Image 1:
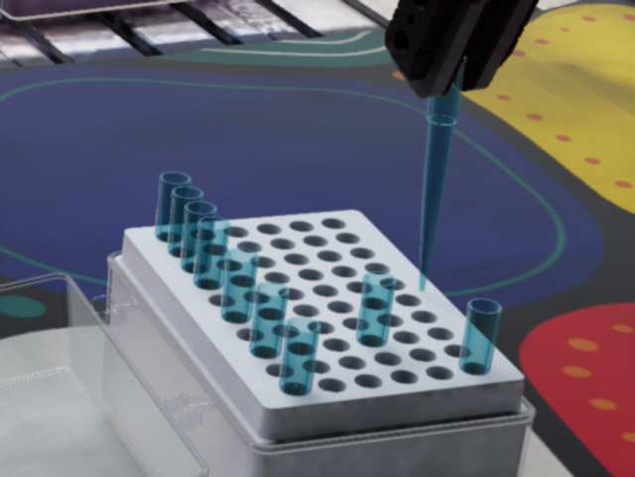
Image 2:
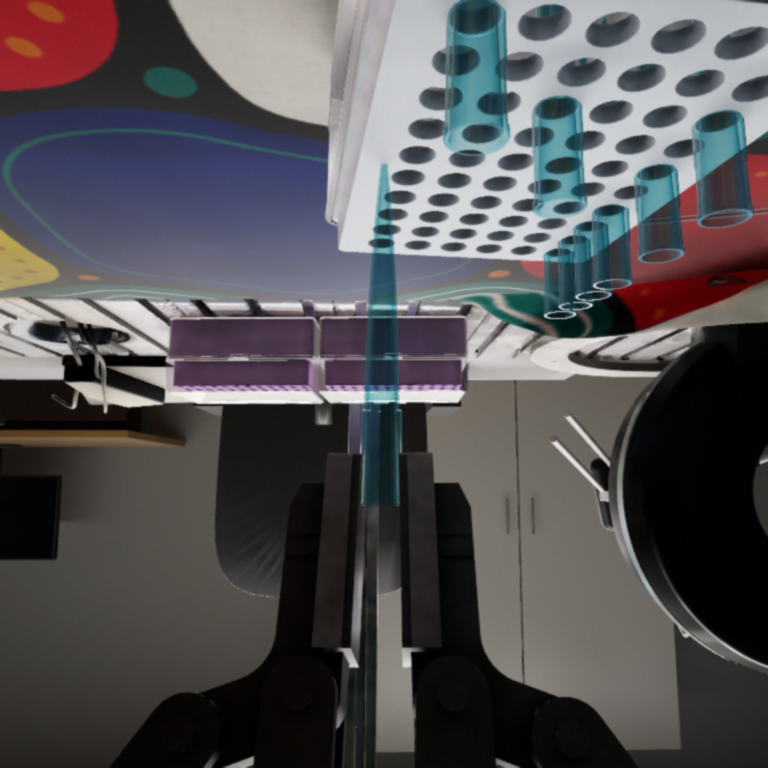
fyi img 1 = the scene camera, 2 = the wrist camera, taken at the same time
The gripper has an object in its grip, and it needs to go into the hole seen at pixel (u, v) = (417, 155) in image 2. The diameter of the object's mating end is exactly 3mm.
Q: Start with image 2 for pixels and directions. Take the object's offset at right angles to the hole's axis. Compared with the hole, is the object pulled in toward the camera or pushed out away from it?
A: Pushed out
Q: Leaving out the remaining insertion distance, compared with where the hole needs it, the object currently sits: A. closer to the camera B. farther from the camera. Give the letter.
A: B
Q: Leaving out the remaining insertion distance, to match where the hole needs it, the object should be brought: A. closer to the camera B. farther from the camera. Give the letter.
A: A
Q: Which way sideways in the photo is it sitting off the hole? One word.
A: left
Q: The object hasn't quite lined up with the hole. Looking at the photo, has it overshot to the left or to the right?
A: It has overshot to the left.
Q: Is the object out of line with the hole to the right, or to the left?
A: left
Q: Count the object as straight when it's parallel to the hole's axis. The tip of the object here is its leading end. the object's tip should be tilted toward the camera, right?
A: no
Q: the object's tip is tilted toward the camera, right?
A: yes
